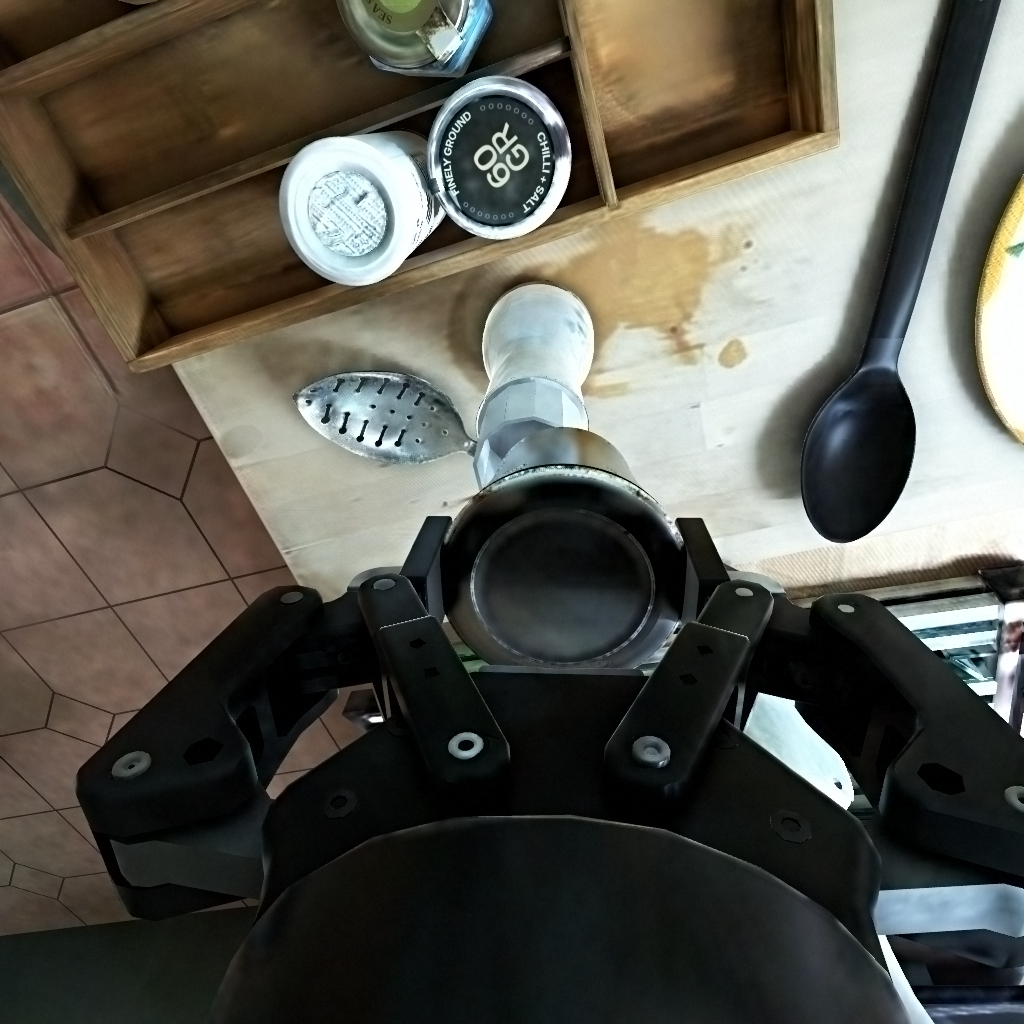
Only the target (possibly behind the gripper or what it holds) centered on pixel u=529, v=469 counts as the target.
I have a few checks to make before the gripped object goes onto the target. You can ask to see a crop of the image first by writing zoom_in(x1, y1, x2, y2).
zoom_in(330, 300, 740, 710)
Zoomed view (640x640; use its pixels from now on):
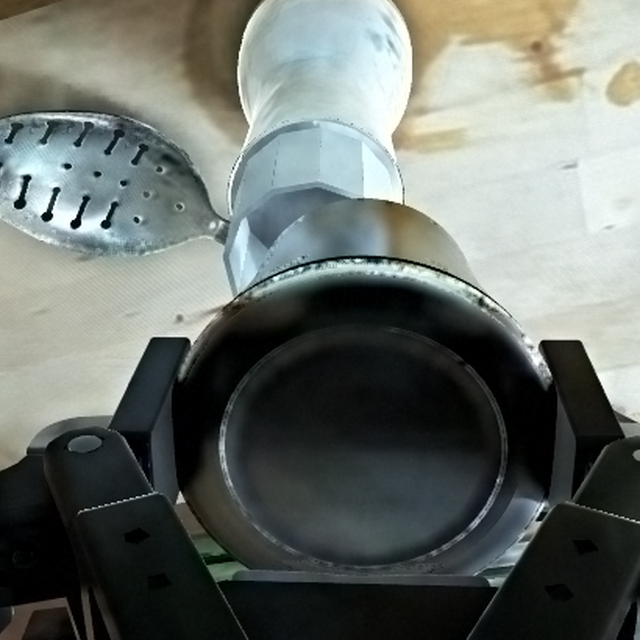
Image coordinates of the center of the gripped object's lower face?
[364, 302]
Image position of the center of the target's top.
[311, 264]
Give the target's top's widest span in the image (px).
175
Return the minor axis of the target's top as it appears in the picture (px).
155
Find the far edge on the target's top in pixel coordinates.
[311, 339]
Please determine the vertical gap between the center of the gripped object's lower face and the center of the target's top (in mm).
21.4
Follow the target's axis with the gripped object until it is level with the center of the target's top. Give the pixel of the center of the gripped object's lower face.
[362, 257]
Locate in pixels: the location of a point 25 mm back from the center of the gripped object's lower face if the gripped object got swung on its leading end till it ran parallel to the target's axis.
[366, 366]
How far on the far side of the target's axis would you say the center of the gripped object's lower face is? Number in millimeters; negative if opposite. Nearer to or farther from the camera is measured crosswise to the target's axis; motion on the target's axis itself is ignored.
-1.8
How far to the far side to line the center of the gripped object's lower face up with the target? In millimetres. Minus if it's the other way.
1.8
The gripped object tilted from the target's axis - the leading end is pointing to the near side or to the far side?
far side
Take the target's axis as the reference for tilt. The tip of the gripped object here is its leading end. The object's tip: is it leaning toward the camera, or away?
away
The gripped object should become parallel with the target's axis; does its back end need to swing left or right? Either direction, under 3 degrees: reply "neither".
neither
